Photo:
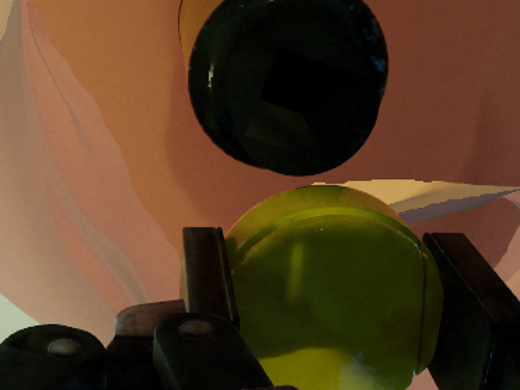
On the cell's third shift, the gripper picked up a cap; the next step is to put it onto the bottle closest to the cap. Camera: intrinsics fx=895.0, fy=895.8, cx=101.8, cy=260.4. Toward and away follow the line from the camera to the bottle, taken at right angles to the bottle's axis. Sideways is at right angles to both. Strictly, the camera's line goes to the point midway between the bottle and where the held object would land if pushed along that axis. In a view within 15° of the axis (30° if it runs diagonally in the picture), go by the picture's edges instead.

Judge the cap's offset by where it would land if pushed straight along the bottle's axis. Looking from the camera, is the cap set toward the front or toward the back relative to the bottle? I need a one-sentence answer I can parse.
It is set toward the back.
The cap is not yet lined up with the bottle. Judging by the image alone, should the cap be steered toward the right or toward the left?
Toward the right
